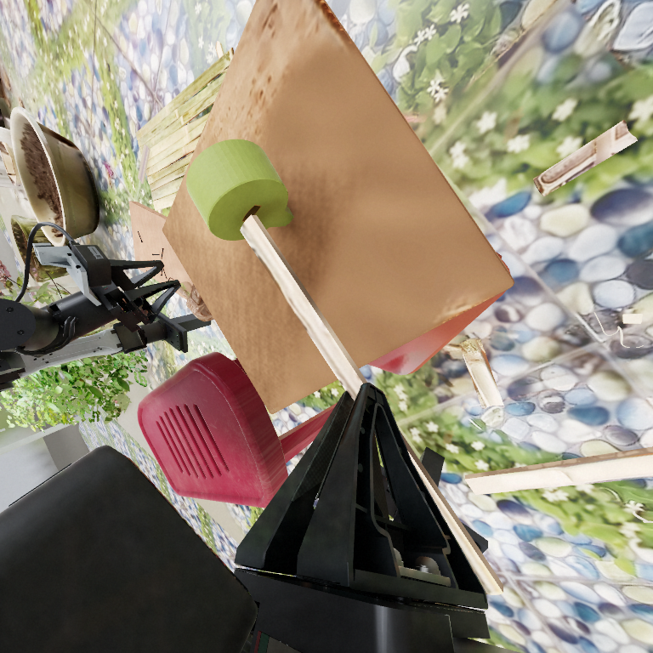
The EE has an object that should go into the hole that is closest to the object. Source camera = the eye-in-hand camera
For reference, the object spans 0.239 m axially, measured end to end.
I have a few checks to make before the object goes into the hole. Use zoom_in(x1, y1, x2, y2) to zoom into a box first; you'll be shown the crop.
zoom_in(200, 200, 300, 300)
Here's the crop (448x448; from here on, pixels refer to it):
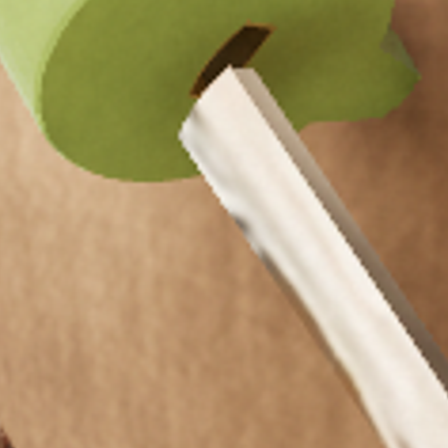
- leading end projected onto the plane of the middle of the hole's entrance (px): (189, 64)
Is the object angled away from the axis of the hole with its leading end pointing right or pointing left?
left
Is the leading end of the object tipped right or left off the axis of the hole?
left
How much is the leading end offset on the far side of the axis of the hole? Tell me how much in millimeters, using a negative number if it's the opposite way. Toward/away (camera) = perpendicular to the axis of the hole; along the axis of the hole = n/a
-3.6
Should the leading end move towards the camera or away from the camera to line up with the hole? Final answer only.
away
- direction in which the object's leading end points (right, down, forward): [-0.55, -0.83, 0.04]
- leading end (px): (211, 103)
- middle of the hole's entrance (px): (228, 62)
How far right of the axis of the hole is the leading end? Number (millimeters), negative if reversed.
-4.5
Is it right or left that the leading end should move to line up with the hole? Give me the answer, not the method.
right
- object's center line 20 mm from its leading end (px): (296, 231)
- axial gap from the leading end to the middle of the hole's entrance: 6.0 mm
